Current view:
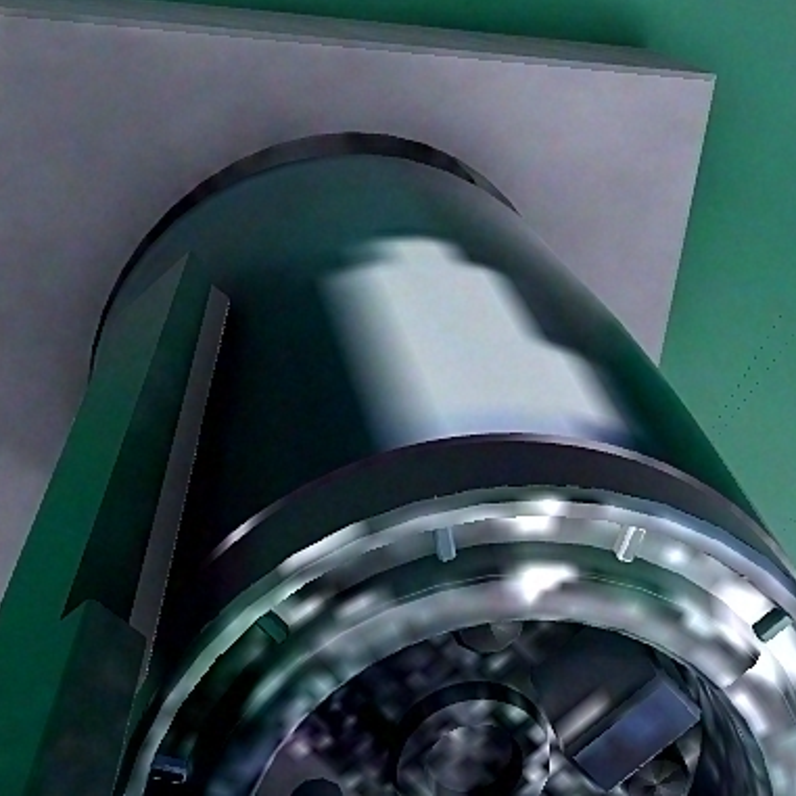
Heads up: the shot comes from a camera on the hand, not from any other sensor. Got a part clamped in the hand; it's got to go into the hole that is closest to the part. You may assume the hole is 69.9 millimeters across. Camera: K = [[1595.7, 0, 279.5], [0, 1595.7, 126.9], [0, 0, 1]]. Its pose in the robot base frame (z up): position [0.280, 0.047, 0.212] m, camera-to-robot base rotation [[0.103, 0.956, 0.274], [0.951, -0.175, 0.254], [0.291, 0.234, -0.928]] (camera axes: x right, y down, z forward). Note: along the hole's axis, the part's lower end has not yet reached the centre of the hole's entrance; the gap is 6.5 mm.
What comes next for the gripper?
Swing the part's back end 11 degrees right, pivoting on its leading end. Move the part 0.7 mm right. Then push it straight in.

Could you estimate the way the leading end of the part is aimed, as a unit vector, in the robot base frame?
[0.00, 0.19, -0.98]

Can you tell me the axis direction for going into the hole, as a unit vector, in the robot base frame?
[0.00, 0.00, -1.00]

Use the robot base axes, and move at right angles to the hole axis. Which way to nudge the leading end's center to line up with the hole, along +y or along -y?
+y

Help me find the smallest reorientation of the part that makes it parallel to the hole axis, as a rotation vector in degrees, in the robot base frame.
[-11, 0, 0]
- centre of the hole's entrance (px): (332, 372)
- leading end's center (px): (343, 392)
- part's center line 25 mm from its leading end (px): (373, 477)
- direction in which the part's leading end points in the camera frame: [-0.11, -0.26, 0.96]
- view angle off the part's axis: 26 degrees
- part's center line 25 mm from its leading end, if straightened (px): (409, 470)
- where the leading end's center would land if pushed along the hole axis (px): (328, 374)
